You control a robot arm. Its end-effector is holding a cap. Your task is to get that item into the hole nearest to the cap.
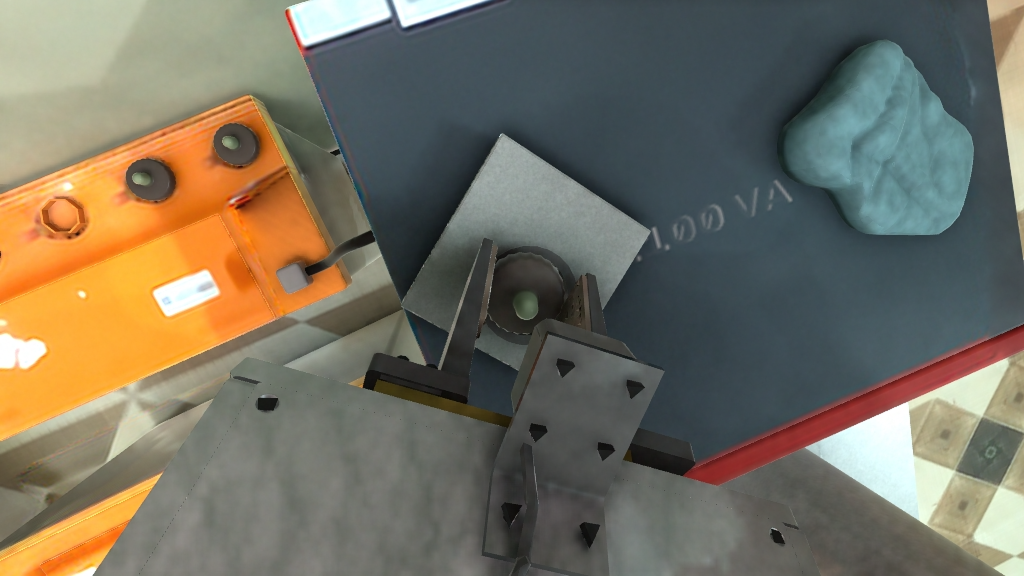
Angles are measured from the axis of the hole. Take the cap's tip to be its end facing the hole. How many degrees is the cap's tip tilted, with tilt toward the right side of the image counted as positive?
5.1°
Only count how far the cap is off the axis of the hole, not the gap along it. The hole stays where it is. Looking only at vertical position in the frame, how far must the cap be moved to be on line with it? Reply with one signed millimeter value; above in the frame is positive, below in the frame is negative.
-3.5 mm
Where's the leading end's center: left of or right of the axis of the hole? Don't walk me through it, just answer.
left
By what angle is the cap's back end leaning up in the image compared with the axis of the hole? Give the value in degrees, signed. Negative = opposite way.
-11.0
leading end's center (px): [522, 290]
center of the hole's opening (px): [528, 296]
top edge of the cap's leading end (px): [523, 251]
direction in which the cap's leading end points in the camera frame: [-0.05, -0.34, 0.94]
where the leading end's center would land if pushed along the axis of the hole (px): [521, 288]
